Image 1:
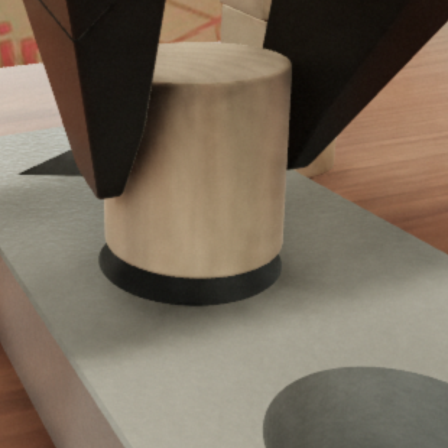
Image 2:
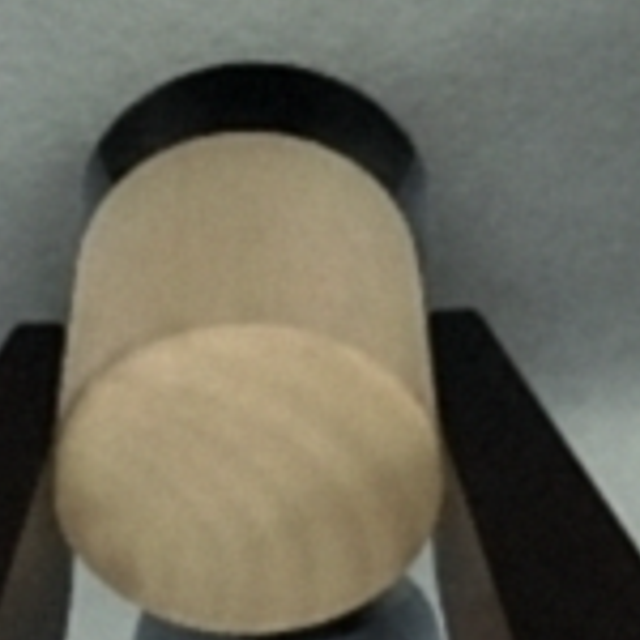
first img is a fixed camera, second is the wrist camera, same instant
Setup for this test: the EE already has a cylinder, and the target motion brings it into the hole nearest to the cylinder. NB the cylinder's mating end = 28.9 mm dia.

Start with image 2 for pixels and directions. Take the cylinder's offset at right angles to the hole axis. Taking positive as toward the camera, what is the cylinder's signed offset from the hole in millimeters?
-2.5 mm

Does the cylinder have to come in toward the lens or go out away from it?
in

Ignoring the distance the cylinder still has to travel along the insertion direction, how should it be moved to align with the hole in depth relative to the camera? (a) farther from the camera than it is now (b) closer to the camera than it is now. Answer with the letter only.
b
